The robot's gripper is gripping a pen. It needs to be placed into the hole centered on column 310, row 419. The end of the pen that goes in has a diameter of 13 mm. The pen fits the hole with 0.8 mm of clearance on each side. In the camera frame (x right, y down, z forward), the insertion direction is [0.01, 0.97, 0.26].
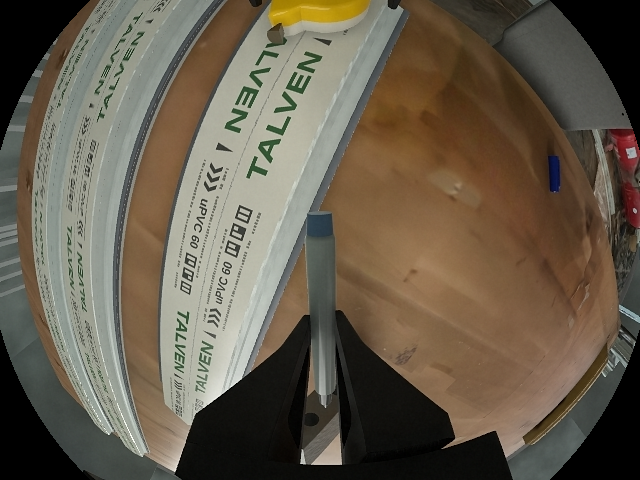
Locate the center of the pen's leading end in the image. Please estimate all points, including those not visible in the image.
(325, 406)
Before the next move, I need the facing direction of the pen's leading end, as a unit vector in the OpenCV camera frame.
[0.03, 0.97, 0.26]
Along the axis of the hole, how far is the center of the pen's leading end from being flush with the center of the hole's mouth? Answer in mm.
36.6 mm
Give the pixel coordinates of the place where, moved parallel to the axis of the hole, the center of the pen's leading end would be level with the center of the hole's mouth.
(325, 429)
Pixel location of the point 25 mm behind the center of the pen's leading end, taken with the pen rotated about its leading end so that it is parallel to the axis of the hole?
(325, 386)
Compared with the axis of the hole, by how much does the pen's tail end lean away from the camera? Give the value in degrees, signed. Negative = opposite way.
0
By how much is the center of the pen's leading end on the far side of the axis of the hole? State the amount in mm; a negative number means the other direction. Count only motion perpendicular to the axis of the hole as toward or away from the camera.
-10.6
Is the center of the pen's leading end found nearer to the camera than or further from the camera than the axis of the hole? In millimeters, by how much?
Nearer, 10.6 mm
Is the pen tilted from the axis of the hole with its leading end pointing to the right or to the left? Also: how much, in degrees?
Right, 1 degree
